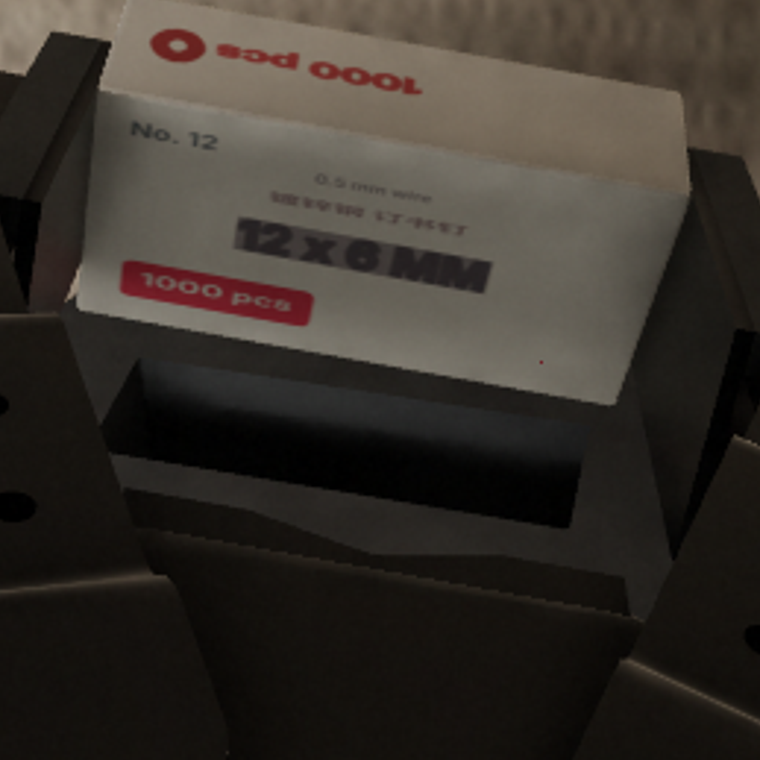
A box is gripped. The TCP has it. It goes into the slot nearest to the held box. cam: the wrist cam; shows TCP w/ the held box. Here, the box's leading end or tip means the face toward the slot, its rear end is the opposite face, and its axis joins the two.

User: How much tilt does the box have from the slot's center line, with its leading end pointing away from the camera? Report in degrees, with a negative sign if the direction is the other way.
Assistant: 10
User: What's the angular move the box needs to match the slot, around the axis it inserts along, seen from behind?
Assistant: 10 degrees clockwise
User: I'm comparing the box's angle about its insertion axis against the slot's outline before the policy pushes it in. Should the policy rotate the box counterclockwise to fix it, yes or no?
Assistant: No.
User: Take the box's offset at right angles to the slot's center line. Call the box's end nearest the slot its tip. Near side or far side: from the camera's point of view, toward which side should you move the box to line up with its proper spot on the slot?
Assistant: Far side
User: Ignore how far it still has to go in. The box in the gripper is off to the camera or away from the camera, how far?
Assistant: To the camera, 10 mm.
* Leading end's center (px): (352, 304)
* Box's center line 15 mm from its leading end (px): (375, 202)
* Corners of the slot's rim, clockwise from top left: (138, 357), (590, 425), (569, 529), (86, 449)
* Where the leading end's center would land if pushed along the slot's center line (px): (363, 503)
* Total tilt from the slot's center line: 15 degrees
